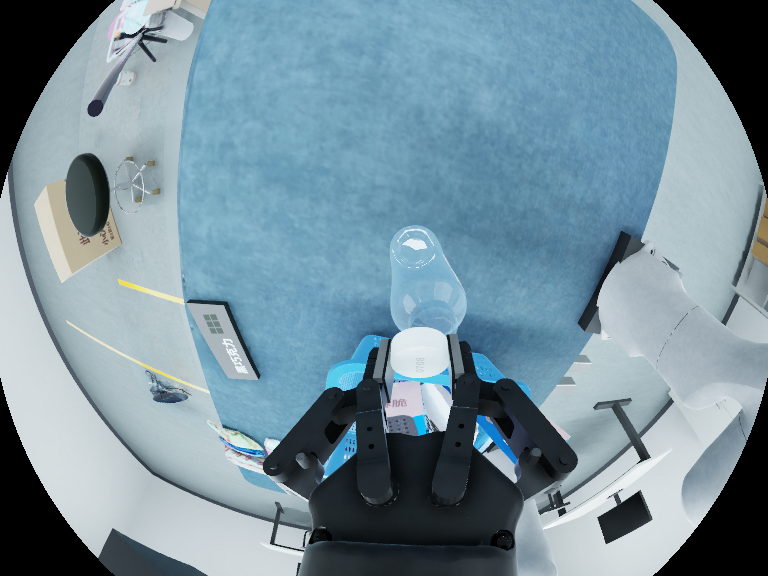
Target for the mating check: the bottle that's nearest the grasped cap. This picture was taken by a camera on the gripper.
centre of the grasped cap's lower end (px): (419, 343)
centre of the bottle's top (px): (435, 334)
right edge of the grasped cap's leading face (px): (447, 340)
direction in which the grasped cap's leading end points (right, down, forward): [0.06, -0.69, 0.72]
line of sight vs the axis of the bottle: 39.1°
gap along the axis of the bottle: 7.4 mm
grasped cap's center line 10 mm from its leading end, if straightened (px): (421, 353)
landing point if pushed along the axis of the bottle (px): (418, 335)
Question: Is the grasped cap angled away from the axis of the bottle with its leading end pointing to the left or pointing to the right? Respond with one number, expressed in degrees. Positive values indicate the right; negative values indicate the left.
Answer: 6.1
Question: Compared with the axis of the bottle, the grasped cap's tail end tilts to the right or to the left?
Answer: left
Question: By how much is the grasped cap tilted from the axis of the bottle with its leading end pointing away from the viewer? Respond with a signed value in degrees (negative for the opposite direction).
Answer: -14.7
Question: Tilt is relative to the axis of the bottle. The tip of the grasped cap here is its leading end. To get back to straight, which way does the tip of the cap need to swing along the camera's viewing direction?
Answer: Away from the camera
